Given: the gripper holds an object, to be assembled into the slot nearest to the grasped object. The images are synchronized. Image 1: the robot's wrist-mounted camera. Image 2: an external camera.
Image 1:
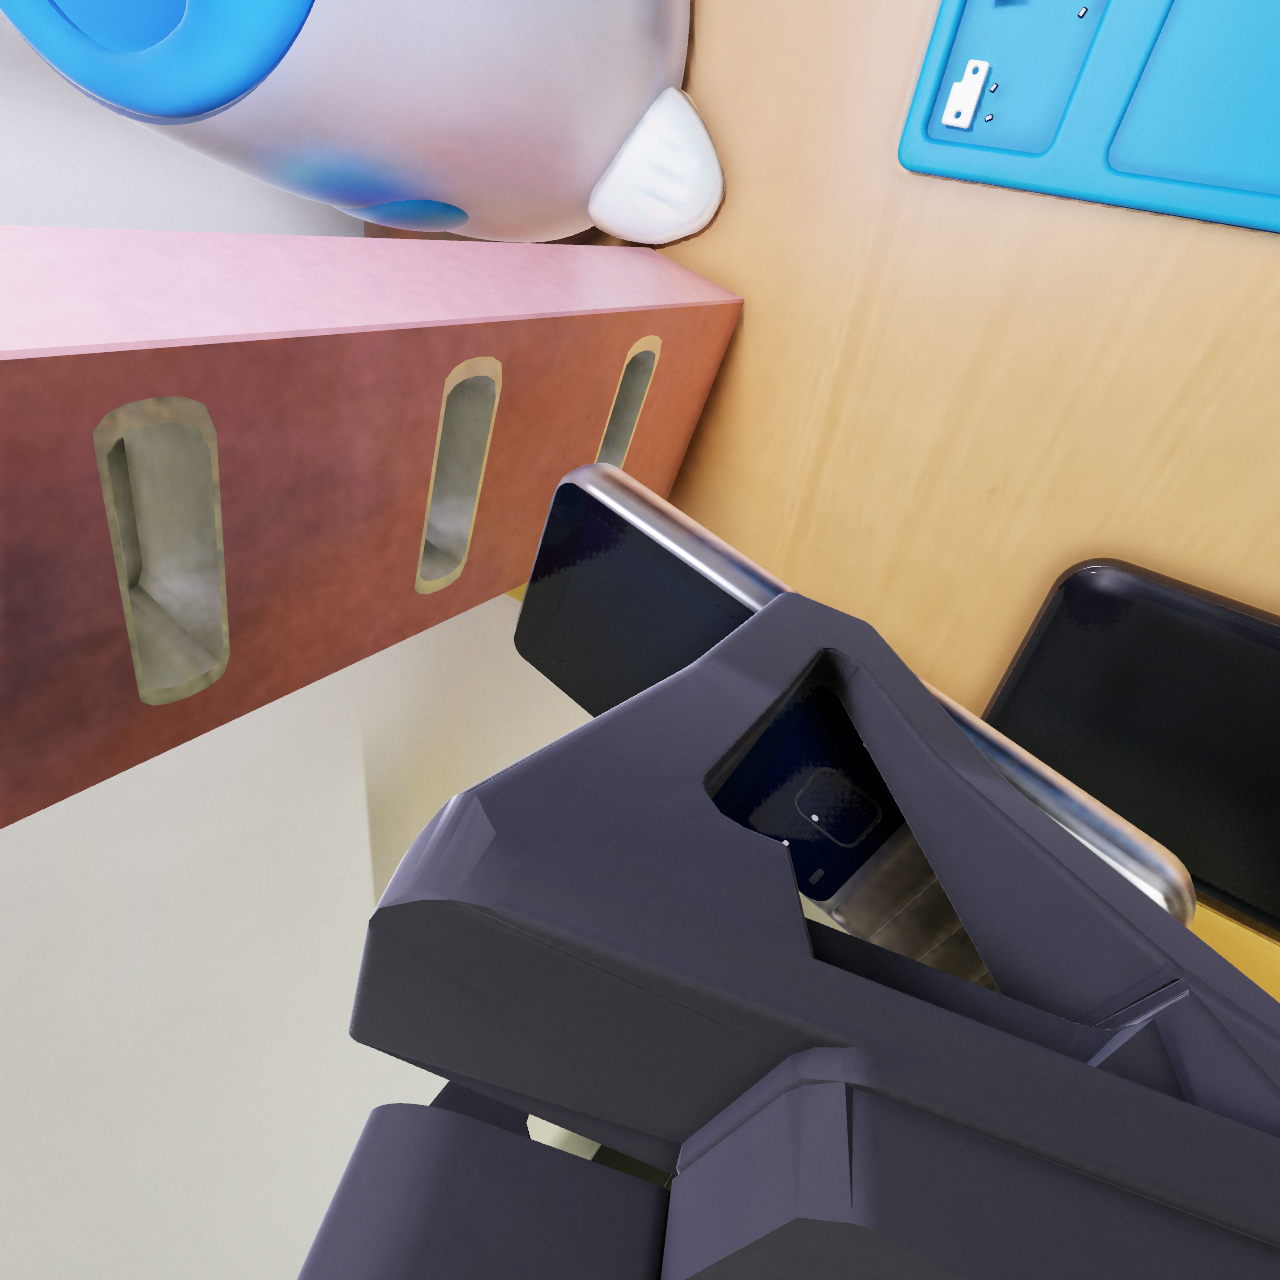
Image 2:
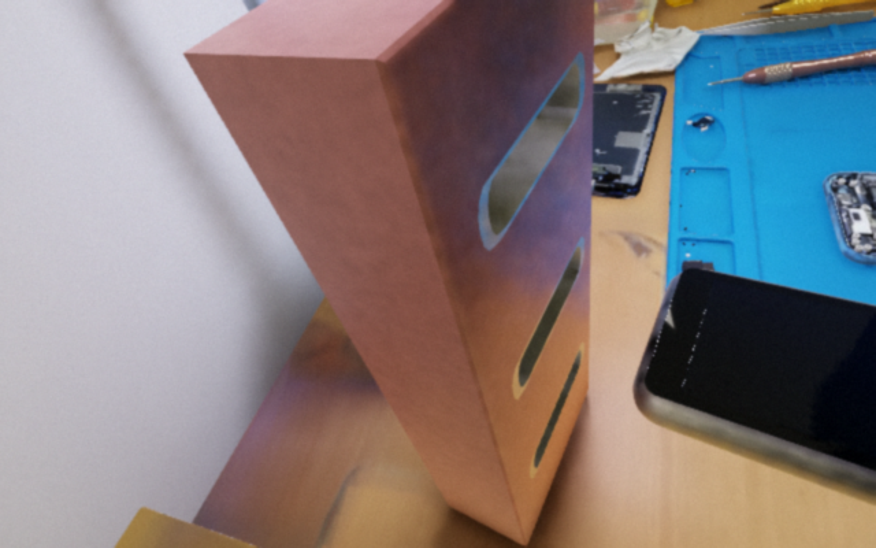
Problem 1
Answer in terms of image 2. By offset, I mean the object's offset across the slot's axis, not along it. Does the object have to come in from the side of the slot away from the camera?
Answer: No

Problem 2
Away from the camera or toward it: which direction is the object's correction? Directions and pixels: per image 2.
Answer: Away from the camera.

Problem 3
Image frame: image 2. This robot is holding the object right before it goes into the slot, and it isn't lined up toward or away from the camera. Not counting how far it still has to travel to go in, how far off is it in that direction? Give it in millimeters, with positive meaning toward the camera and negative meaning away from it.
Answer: +0.7 mm

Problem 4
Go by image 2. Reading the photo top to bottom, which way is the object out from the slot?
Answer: Toward the top

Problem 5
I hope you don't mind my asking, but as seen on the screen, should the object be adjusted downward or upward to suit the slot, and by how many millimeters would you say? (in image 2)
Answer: Downward, 1.8 mm
